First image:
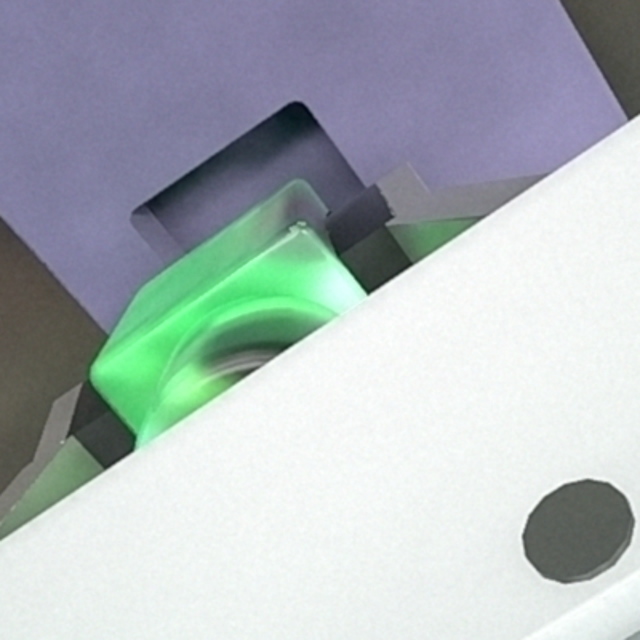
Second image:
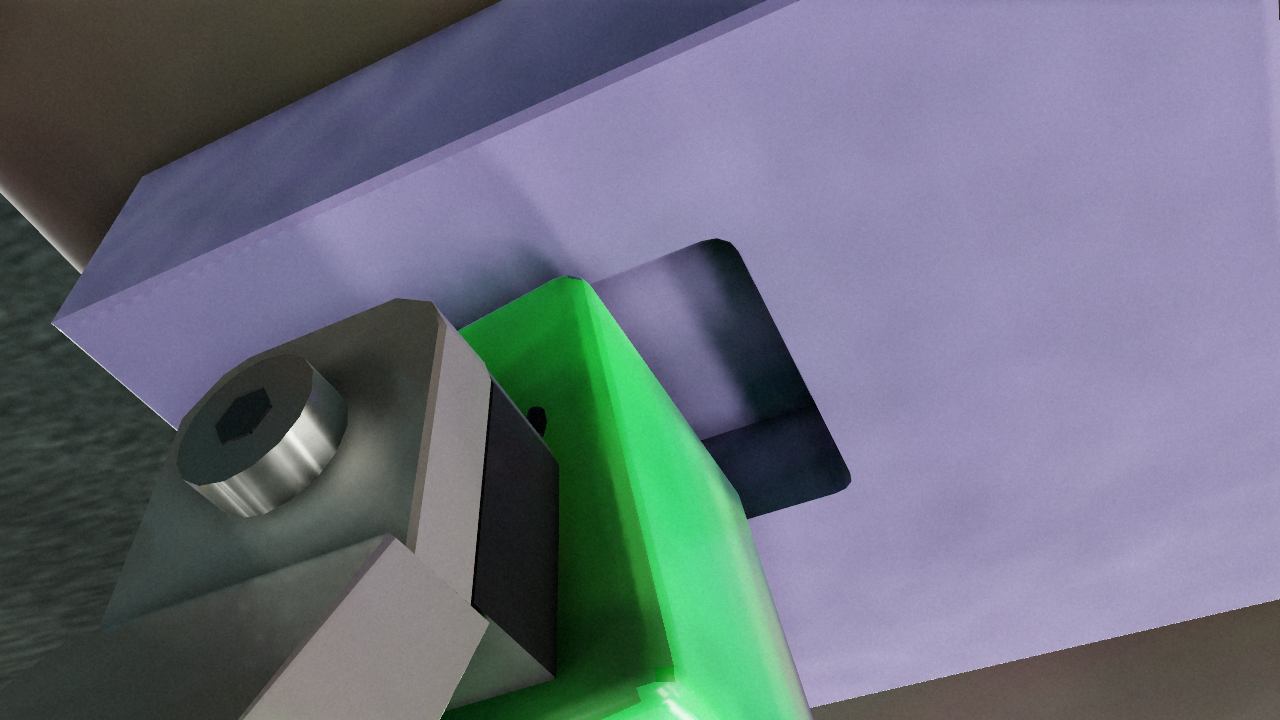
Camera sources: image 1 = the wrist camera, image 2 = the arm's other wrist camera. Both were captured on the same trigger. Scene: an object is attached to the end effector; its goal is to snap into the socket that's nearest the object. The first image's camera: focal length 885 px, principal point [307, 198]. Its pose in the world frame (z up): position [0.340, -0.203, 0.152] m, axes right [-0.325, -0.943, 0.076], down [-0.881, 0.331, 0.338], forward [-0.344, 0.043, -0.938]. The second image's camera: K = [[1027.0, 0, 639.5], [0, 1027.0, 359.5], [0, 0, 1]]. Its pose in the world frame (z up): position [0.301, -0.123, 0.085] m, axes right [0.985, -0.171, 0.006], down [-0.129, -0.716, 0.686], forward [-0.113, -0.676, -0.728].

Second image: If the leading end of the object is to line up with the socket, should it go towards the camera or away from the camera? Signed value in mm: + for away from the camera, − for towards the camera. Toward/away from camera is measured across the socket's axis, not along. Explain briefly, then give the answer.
The second image: leading end at [503, 474], socket at [625, 432]
The first image: leading end at [278, 312], socket at [273, 237]
Let g be the gap along the axis, d the offset away from the second image's camera, and s the offset to the right in the second image
s ≈ -10.4 mm
In the second image it looks 3.6 mm out along the axis: 0.74 g + 0.68 d + 0.05 s = 3.6
In the first image it looks -0.4 mm across the axis (right is positive): 1.0 d + 0.01 s = -0.4
Solving: g = 5.8 mm, d = -0.3 mm
Answer: +0.3

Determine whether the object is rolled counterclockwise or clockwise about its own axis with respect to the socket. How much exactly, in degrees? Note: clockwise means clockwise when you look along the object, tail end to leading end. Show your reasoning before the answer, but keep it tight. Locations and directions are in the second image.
Across its leading end, its midline runs from [347, 553] to [671, 390]
Matched to the socket, that would run from [344, 551] to [672, 392]
So it's rolled about 1° counterclockwise
Answer: Counterclockwise, 1°

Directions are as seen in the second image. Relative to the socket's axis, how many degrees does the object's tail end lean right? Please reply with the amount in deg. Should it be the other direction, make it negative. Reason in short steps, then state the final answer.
Leading end at [503, 474]
20 mm back along its center line: [527, 681]
If it were straight, that would be at [478, 690]
The difference has a component of 48.9 px right
At about 14.2 px/mm, that's 48.9 / 14.2 = 3.4 mm
Its tail end leans asin(3.4 / 20) = 10° that way, so its leading end points left
Answer: +10
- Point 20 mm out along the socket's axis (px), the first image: [279, 292]
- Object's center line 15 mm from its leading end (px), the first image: [277, 345]
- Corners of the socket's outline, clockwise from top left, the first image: [124, 216], [298, 93], [416, 257], [251, 366]
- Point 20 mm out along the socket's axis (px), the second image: [624, 626]
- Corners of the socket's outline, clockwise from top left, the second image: [362, 371], [727, 231], [860, 486], [552, 576]
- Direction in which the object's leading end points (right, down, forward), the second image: [-0.18, -0.65, 0.74]
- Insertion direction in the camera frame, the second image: [-0.01, -0.69, 0.73]
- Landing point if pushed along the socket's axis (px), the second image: [509, 423]
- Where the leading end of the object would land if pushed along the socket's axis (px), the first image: [277, 296]

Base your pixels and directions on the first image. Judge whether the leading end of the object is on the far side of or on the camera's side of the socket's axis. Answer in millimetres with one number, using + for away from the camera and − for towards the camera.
+10.4
